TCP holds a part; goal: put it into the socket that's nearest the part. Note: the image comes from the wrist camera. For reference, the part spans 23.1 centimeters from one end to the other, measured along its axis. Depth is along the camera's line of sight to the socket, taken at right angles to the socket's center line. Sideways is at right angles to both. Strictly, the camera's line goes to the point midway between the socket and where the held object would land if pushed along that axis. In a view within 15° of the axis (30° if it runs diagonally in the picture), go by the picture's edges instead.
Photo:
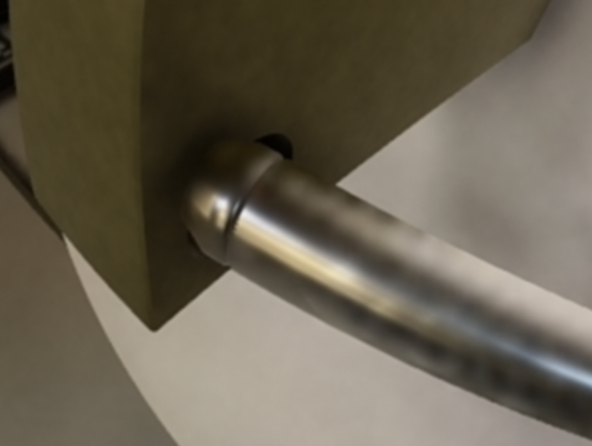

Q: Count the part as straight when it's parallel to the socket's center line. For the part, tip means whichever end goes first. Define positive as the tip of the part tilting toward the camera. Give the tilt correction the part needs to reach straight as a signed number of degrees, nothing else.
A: -6
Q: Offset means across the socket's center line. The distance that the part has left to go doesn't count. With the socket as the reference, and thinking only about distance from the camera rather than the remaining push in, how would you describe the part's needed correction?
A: Further from the camera
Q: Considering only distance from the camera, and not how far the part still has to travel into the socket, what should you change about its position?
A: Move it farther from the camera
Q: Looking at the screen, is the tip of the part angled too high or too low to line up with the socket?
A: Too low
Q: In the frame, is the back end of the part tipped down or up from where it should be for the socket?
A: up
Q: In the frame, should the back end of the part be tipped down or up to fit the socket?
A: down
